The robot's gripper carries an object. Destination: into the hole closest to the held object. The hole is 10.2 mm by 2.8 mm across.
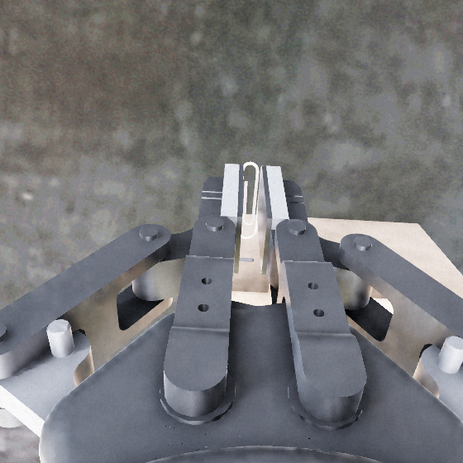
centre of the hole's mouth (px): (239, 259)
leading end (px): (245, 238)
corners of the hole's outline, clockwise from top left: (226, 257), (252, 258), (252, 261), (225, 260)
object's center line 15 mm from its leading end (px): (249, 199)
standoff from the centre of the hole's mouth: 9 mm
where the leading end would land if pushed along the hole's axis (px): (244, 259)
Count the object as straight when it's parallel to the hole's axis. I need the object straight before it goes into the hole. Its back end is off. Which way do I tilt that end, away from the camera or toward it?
Toward the camera.
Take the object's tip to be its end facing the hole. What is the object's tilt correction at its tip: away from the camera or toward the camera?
The tip needs 12° away from the camera.
